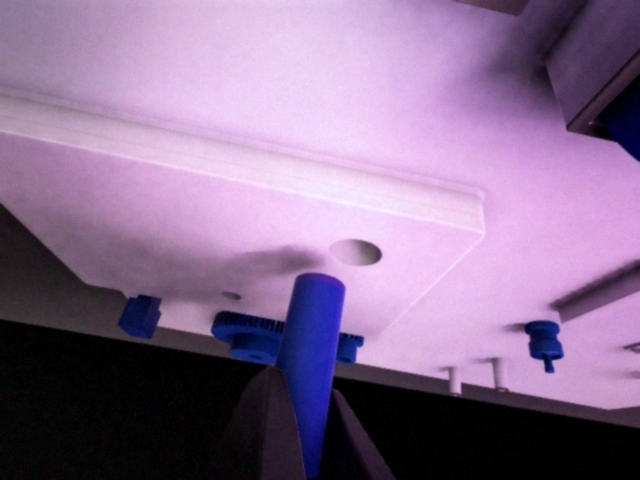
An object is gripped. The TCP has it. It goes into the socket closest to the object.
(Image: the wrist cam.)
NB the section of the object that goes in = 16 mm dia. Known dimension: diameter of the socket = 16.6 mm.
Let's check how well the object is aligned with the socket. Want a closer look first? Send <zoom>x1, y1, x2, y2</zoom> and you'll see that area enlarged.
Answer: <zoom>170, 200, 440, 470</zoom>
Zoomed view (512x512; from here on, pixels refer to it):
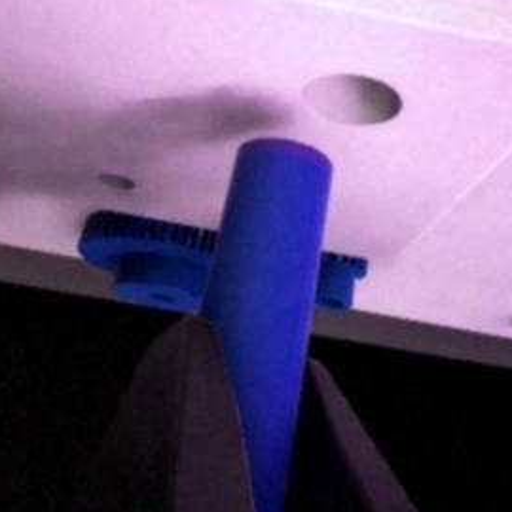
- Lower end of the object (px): (285, 159)
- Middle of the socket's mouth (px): (350, 102)
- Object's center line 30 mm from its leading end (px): (247, 352)
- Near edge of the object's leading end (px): (286, 137)
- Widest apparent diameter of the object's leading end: 98 px
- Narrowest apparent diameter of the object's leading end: 40 px
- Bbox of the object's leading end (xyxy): [237, 135, 334, 179]
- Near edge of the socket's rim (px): (356, 75)
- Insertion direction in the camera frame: [0.14, -0.84, 0.52]
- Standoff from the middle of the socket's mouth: 11 mm
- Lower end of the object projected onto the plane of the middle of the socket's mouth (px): (294, 101)
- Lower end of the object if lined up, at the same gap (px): (344, 161)
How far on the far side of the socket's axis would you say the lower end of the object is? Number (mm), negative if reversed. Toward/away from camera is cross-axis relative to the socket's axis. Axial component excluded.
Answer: +2
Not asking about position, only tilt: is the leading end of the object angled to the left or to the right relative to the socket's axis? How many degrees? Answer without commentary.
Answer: Right, 2 degrees
